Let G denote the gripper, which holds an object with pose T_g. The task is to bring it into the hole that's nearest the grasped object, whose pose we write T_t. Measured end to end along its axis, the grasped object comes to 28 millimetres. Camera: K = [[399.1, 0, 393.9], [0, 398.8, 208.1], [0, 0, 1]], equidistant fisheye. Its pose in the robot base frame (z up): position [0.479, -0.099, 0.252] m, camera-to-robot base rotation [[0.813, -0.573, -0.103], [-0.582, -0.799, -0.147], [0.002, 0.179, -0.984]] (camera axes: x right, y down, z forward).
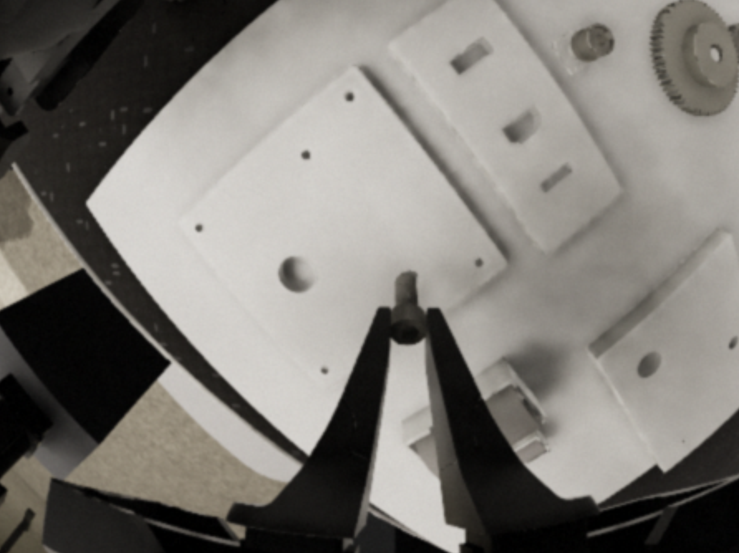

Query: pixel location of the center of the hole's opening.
(408, 280)

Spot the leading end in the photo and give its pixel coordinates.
(405, 281)

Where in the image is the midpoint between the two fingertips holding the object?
(404, 313)

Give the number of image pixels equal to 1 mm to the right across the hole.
2.3

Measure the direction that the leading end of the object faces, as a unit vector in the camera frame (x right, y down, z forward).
[-0.01, -0.45, 0.89]

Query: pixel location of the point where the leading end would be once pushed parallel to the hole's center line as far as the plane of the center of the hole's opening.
(404, 264)

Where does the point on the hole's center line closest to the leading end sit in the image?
(410, 298)

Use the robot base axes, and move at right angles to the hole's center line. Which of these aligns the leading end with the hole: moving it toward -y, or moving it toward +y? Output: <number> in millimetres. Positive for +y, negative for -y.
-7

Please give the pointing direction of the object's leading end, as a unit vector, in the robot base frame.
[0.16, 0.23, -0.96]

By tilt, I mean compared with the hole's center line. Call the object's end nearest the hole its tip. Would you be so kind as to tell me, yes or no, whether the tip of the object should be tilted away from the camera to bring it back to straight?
Yes

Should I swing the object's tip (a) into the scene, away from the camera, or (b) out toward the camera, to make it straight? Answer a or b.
a

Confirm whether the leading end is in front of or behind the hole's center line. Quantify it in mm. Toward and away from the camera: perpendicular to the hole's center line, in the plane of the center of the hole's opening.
7 mm in front

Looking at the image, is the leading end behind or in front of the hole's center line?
in front

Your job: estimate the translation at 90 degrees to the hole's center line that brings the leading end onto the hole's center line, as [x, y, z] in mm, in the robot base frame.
[-2.4, -7.1, 0.0]

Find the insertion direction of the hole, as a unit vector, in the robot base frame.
[0.00, 0.00, -1.00]

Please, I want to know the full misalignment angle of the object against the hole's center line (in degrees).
16
